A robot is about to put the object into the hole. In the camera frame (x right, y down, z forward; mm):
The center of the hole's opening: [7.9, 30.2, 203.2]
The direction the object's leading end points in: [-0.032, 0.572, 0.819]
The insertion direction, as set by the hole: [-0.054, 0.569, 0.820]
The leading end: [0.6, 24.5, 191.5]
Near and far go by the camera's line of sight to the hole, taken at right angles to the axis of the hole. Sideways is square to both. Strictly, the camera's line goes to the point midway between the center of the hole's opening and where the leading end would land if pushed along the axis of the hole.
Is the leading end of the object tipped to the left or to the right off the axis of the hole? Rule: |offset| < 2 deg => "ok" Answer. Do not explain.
ok

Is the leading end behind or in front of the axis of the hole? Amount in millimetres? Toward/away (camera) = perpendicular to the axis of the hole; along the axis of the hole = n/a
3 mm in front

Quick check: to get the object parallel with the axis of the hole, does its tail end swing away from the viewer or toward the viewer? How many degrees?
0 deg

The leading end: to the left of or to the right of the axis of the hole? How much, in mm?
8 mm left
